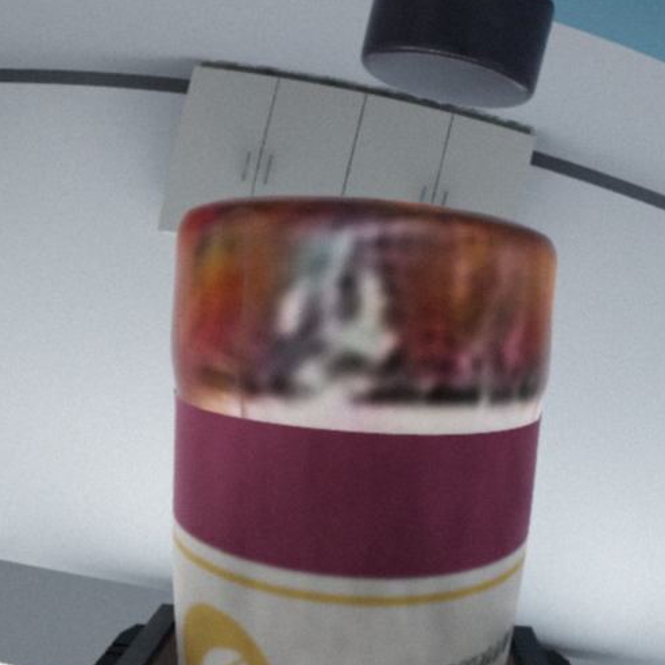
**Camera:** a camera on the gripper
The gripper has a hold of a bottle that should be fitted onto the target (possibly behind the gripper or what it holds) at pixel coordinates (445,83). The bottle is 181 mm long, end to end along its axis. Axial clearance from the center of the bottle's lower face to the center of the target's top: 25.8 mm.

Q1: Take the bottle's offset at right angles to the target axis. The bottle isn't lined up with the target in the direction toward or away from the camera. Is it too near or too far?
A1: Too near
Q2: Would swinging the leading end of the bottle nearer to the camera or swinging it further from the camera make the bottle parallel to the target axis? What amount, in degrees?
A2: Further, 1.9°
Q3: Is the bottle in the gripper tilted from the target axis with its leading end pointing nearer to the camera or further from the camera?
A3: Nearer
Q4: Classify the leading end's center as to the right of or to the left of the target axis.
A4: Left
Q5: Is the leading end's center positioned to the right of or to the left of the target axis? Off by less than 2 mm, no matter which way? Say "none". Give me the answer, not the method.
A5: Left
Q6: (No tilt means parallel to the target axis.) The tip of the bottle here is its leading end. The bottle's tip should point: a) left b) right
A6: b
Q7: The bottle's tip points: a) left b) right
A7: a
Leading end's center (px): (368, 210)
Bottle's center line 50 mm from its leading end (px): (348, 491)
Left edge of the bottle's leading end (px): (194, 204)
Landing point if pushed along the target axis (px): (402, 70)
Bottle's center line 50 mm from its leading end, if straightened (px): (309, 489)
